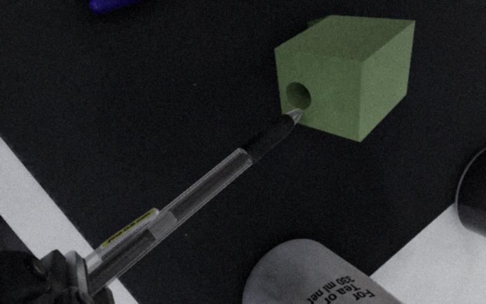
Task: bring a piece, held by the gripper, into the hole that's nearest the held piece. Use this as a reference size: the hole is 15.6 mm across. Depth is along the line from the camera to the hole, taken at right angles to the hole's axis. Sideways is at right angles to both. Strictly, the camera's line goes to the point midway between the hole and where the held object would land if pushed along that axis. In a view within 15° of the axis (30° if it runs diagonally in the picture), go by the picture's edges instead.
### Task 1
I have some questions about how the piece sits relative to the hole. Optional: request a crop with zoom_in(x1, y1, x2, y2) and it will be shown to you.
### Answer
zoom_in(250, 60, 350, 160)
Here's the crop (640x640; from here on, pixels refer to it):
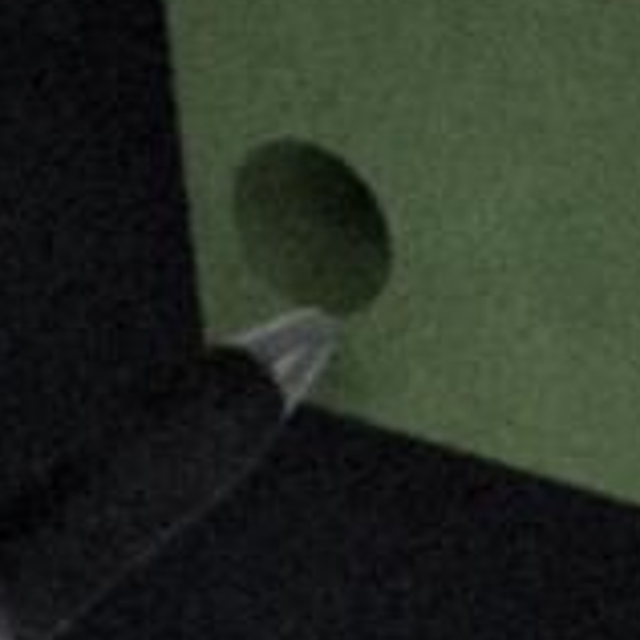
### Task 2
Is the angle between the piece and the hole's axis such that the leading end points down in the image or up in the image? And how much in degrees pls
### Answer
up, 1 deg
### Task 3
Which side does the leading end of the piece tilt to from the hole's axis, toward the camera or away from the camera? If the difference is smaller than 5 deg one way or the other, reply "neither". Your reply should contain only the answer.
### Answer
toward
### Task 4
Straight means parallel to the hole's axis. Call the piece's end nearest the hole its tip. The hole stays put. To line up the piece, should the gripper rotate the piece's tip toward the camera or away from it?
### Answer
Rotate the tip 9° away from the camera.
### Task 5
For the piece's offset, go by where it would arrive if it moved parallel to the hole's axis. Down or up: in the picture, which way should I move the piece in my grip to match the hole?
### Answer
up
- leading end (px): [320, 324]
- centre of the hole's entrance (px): [309, 229]
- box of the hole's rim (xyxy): [231, 139, 391, 315]
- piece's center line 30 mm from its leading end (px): [62, 536]
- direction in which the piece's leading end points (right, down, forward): [0.72, -0.58, 0.39]
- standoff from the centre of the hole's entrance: 3.6 mm
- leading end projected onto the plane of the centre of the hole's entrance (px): [346, 304]
